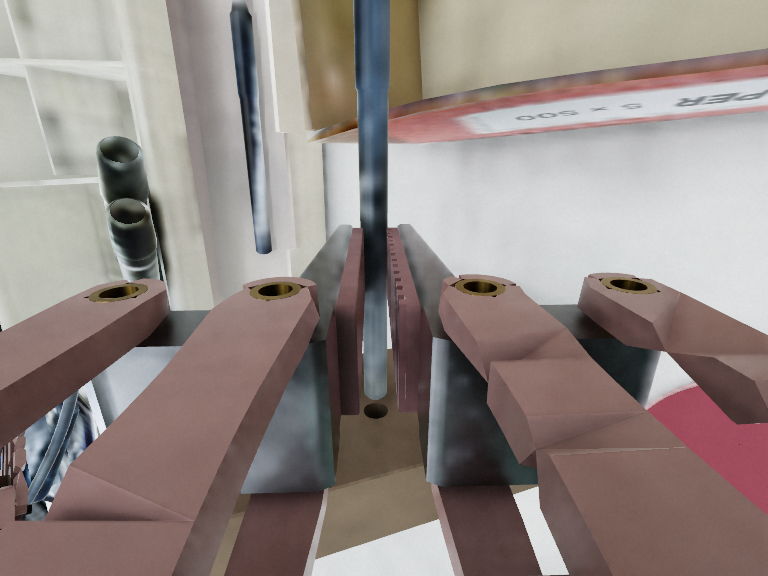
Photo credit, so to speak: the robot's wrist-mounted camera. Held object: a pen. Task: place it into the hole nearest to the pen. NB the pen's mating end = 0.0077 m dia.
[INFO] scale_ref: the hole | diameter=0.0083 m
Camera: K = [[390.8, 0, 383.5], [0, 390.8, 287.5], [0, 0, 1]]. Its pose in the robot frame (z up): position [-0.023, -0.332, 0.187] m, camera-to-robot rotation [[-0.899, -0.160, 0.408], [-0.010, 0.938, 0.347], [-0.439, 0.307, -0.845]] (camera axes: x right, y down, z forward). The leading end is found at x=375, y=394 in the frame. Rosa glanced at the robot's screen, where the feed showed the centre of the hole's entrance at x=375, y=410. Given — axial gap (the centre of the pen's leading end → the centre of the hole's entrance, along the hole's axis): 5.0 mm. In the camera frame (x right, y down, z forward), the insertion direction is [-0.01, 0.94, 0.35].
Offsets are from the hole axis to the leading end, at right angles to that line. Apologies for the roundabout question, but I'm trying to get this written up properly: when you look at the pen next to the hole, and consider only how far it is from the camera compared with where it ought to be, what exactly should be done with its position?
Move it closer to the camera

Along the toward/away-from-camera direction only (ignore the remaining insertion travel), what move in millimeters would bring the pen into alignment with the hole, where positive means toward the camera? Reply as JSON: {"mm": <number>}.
{"mm": 2.5}

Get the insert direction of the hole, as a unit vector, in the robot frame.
[0.00, 1.00, 0.00]

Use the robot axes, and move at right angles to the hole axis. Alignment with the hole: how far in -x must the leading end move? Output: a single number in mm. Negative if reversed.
1.2

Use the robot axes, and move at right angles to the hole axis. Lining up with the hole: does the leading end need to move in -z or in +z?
+z

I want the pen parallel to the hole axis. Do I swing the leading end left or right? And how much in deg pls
left, 1°

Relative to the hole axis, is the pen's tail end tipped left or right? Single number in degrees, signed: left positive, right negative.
1

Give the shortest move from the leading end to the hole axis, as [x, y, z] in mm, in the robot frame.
[-1.2, 0.0, 2.2]

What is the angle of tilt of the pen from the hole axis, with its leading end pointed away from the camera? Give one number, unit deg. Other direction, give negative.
4

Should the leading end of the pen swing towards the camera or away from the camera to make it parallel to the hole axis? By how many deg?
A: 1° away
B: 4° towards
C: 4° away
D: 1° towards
B
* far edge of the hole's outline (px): x=375, y=402
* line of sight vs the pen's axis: 50°
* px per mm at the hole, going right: 2.9
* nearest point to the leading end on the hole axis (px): x=375, y=398
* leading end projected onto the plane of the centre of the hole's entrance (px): x=375, y=406
